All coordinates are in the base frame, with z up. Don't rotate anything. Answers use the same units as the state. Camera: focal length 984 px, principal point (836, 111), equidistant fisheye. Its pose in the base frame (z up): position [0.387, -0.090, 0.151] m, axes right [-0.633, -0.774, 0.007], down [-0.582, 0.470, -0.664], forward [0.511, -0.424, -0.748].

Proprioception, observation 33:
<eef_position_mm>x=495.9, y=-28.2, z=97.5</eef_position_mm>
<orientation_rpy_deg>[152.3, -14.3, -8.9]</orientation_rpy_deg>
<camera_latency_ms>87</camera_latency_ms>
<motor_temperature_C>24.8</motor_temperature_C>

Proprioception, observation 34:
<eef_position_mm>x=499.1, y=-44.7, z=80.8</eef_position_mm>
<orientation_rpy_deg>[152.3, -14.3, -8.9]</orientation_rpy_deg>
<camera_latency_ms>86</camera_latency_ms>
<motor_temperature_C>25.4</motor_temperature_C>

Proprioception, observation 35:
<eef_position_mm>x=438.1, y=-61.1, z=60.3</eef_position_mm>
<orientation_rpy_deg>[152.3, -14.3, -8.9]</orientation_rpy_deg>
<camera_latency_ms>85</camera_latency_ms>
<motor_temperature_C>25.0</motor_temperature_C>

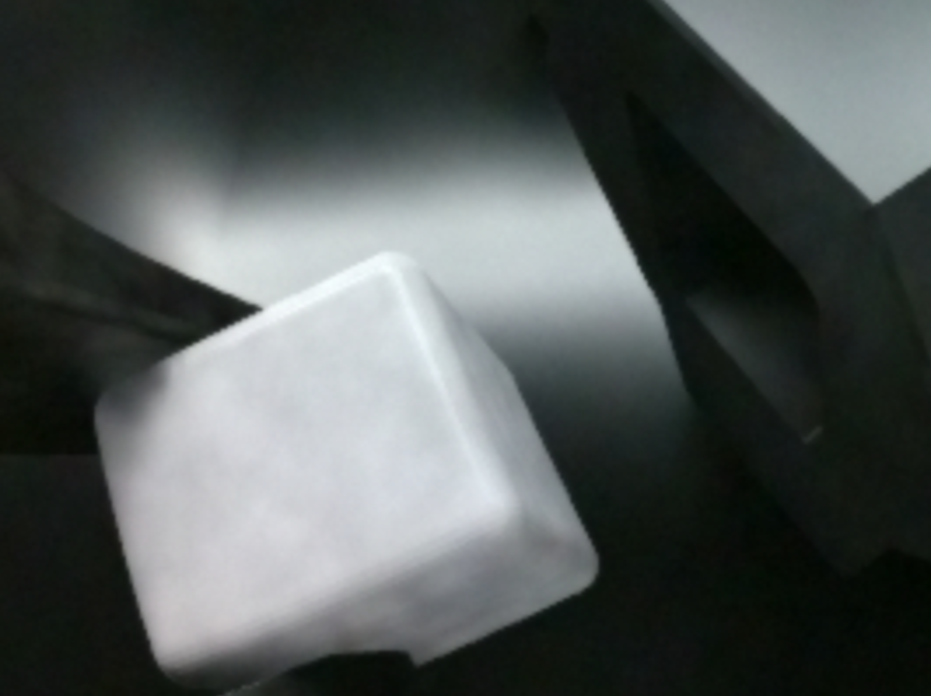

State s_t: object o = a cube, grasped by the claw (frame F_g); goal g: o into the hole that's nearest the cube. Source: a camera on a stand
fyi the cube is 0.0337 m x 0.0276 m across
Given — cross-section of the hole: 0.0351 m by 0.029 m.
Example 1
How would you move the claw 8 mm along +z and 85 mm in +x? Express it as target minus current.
x=85.0, y=0.0, z=8.0
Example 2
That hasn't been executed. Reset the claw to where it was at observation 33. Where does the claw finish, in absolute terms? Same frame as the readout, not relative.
x=495.9, y=-28.2, z=97.5
